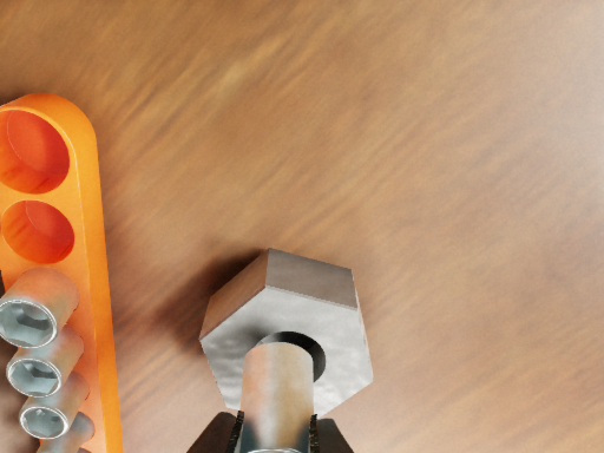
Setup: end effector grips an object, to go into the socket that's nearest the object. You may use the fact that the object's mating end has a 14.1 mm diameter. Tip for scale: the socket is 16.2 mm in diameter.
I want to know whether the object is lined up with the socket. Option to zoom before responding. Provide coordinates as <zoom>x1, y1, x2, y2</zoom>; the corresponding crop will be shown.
<zoom>160, 223, 390, 453</zoom>
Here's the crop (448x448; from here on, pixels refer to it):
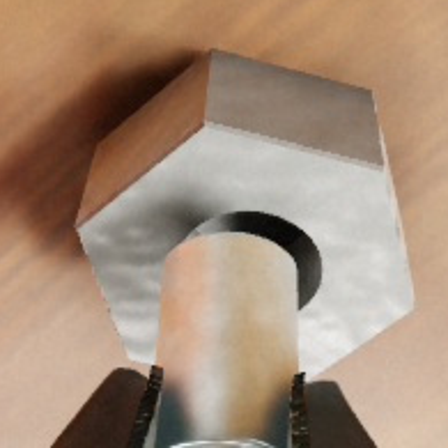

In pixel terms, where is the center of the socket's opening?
[249, 270]

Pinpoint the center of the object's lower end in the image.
[230, 266]

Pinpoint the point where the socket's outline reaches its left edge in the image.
[175, 267]

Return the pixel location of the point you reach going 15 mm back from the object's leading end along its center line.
[223, 407]

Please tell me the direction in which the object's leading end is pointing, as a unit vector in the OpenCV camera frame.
[0.01, -0.70, 0.71]

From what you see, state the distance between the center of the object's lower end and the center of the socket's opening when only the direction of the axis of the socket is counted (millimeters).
5 mm

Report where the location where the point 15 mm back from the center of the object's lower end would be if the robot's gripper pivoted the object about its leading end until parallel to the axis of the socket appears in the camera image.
[223, 377]

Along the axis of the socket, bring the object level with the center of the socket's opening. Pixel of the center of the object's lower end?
[231, 236]

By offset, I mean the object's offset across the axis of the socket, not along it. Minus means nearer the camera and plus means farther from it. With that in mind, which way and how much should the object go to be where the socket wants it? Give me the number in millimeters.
+5 mm

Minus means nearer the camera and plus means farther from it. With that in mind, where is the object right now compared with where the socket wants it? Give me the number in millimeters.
-5 mm

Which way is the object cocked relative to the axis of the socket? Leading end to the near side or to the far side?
near side

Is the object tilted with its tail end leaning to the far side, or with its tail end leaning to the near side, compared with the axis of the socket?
far side

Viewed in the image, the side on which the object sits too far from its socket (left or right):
Left

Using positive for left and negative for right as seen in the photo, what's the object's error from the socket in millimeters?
+2 mm

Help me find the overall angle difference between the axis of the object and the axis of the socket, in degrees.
18°

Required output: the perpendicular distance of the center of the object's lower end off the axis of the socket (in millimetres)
5 mm
